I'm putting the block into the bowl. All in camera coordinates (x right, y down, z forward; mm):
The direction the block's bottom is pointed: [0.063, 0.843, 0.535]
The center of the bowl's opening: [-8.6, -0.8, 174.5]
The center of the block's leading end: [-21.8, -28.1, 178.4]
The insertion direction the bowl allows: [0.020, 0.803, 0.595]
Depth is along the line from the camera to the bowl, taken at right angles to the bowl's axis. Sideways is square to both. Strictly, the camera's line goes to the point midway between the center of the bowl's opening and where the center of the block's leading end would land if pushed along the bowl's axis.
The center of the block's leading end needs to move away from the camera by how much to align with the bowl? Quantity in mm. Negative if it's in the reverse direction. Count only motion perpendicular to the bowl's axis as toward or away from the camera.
-20.8
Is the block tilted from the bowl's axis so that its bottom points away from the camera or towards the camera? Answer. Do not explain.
Towards
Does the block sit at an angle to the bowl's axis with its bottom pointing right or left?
Right
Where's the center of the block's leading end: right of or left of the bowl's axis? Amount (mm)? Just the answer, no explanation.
10.5 mm left
